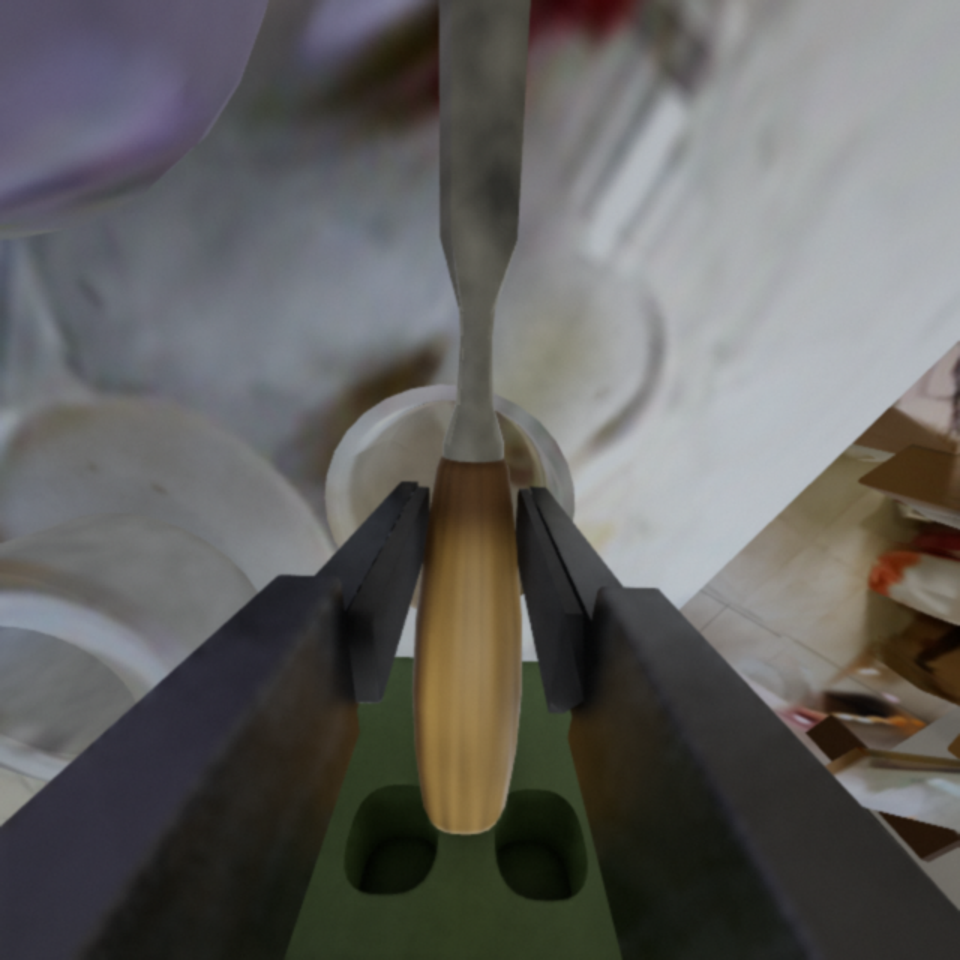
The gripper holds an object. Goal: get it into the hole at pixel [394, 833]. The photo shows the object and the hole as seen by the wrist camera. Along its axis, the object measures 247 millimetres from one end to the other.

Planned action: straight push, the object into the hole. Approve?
No. Swing the object's tail end 4.3° toward the viewer, pivoting on its leading end. Move the object 23.0 mm to the left and 9.9 mm away from the viewer. Then guide it straight in.
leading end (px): (464, 794)
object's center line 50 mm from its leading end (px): (468, 659)
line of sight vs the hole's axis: 23.5°

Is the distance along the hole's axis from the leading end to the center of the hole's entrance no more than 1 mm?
no
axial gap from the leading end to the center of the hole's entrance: 32.7 mm
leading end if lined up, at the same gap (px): (387, 774)
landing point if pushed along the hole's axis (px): (463, 853)
